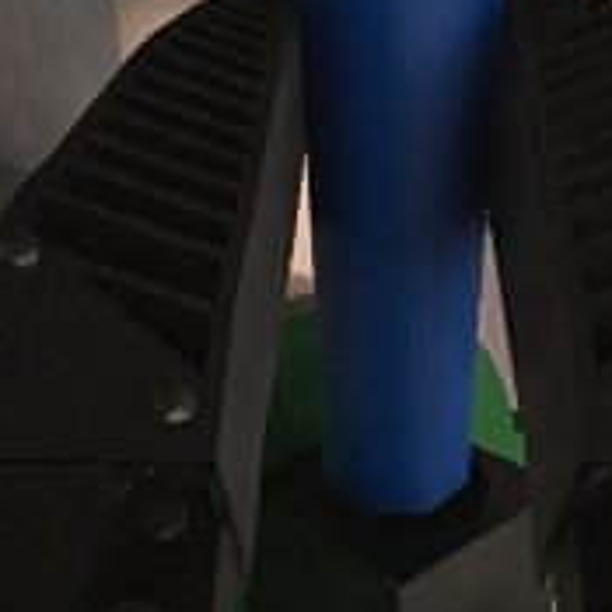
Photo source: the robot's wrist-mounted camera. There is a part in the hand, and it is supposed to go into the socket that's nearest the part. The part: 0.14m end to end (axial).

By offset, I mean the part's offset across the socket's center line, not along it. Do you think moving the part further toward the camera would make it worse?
Yes
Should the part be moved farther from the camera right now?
Yes
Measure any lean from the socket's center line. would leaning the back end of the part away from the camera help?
yes
